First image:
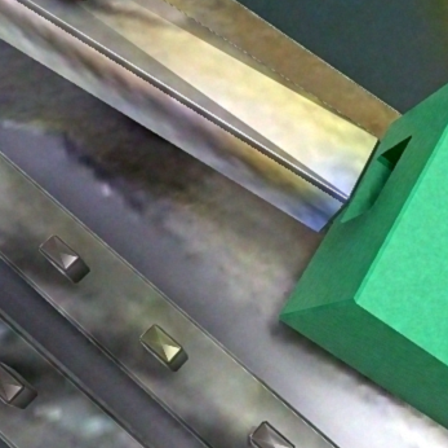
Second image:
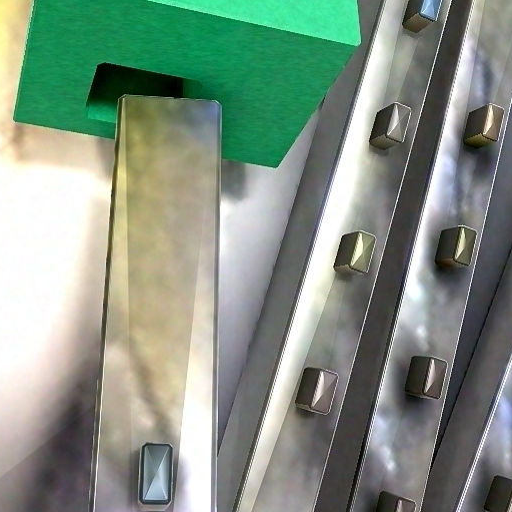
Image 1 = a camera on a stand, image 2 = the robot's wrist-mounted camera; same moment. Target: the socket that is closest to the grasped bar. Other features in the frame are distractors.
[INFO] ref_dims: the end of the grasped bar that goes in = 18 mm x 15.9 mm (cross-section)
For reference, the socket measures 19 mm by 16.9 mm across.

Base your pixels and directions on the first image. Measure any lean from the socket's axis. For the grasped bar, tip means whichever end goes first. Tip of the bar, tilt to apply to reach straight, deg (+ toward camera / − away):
-5°
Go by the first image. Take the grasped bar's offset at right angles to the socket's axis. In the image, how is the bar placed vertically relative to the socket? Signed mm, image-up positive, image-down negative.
-3.9 mm
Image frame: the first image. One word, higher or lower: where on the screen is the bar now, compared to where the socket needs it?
lower
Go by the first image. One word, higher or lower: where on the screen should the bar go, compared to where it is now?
higher
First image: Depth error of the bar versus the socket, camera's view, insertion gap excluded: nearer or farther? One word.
nearer
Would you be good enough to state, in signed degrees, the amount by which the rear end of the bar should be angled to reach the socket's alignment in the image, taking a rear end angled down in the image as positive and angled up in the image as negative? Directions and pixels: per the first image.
-4°
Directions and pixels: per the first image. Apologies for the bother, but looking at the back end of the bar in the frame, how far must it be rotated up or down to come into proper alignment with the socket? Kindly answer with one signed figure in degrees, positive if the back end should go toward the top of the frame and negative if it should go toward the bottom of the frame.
+4°
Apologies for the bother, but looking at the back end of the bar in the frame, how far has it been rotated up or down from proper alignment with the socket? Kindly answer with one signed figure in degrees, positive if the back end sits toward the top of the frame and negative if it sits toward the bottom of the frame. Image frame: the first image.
-4°
